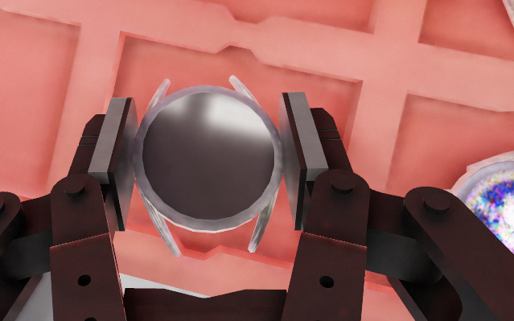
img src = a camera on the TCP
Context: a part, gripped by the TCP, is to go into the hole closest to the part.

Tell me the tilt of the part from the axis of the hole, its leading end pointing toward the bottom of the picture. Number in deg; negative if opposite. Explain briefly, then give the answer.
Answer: Leading end at [206, 162]
10 mm back along its center line: [208, 153]
If it were straight, that would be at [205, 165]
The difference has a component of 11.4 px toward the top of the picture
At about 3.3 px/mm, that's 11.4 / 3.3 = 3.5 mm
Its rear end leans asin(3.5 / 10) = 20° that way, so its leading end points toward the bottom of the picture
Answer: 20
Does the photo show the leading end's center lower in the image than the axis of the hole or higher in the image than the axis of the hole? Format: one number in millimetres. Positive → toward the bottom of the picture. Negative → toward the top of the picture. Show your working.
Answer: Leading end at [206, 162], hole at [217, 150]
Gap along the axis ≈ 23.0 mm
Pushed straight in, it lands at [207, 157]
Its miss has a component of 6.5 px toward the bottom of the picture
Scale that way ≈ 2.7 px/mm
Offset = 6.5 / 2.7 = 2.4 mm
Answer: 2.4
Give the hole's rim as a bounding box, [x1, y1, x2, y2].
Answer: [76, 18, 367, 288]
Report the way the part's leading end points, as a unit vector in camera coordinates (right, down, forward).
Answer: [0.01, 0.36, 0.93]
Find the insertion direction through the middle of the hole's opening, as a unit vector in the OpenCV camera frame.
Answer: [0.11, 0.02, 0.99]
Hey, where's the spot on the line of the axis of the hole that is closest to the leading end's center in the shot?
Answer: [217, 154]
